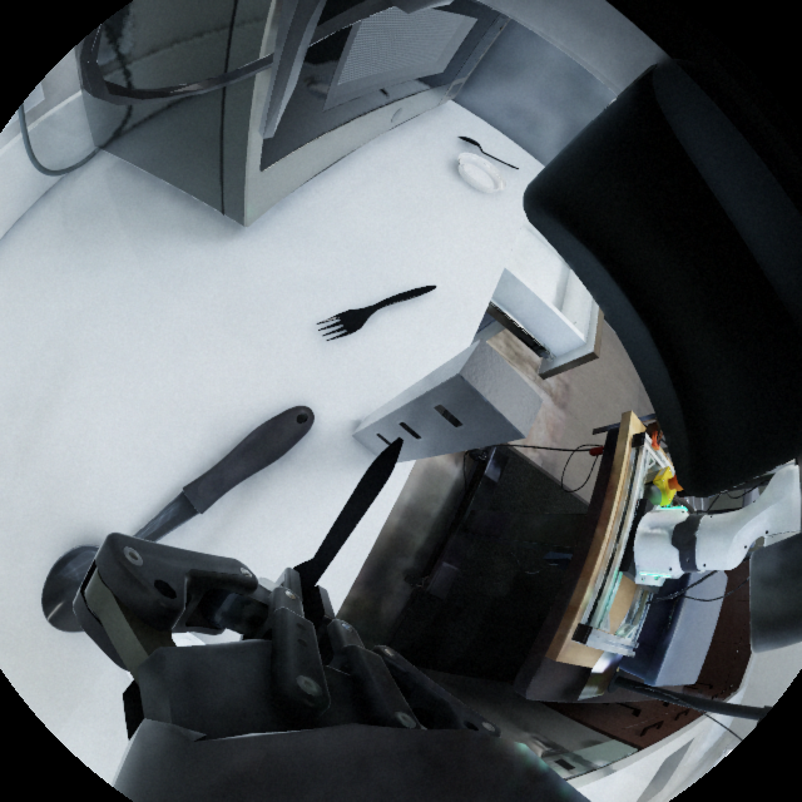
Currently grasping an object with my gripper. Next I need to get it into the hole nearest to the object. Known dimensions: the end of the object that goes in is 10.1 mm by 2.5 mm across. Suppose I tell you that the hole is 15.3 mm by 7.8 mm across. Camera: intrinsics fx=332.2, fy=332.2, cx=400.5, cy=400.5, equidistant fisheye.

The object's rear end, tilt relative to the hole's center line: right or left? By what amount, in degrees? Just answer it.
3 degrees right

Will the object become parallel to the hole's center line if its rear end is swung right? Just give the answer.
No

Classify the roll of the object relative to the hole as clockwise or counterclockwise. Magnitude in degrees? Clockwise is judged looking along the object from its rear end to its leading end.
Can't tell exactly from this view: somewhere between 2 degrees counterclockwise and 38 degrees counterclockwise. A closer look or another angle would help.

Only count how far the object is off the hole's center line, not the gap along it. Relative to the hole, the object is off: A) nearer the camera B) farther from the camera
B

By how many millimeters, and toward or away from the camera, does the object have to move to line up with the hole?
7 mm toward the camera.

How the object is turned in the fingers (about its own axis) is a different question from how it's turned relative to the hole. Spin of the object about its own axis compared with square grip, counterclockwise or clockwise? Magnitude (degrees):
Can't tell exactly from this view: somewhere between 5 degrees counterclockwise and 41 degrees counterclockwise. I'd look again from closer, or from another side.

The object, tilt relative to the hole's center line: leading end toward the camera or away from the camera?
Away
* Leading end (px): [400, 439]
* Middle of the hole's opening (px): [410, 430]
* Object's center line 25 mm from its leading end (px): [381, 470]
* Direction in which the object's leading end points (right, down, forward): [0.46, -0.66, 0.59]
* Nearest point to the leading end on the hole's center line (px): [405, 437]
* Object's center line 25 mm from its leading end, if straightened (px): [377, 471]
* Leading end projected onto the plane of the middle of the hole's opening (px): [405, 432]
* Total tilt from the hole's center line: 12 degrees
